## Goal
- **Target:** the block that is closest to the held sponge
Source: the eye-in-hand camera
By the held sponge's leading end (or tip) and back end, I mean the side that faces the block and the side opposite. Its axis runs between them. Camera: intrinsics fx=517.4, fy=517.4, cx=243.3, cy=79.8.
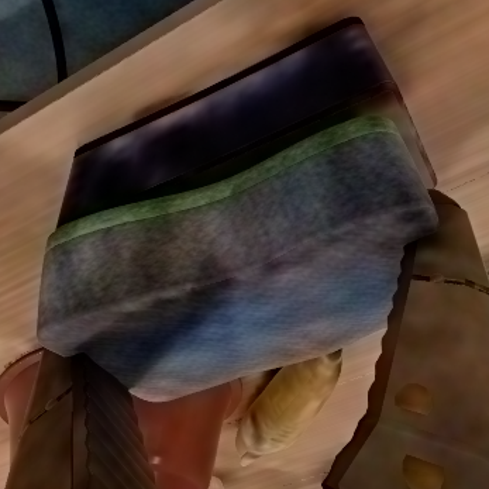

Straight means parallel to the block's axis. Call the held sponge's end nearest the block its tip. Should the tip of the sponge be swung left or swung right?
It should be swung right.
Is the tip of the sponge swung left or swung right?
It's swung left.
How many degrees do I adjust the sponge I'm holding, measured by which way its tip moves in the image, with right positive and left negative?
3°
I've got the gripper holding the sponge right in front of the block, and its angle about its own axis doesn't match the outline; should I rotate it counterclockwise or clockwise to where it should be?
Rotate it 6° counterclockwise.
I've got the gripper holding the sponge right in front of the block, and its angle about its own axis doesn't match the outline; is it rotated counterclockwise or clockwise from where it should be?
It's rotated 6° clockwise from where it should be.
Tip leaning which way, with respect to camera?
Toward the camera.
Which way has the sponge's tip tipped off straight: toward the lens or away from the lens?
Toward the lens, by 6°.
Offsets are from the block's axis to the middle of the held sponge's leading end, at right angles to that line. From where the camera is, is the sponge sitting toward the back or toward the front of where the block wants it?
back
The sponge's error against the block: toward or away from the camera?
Away
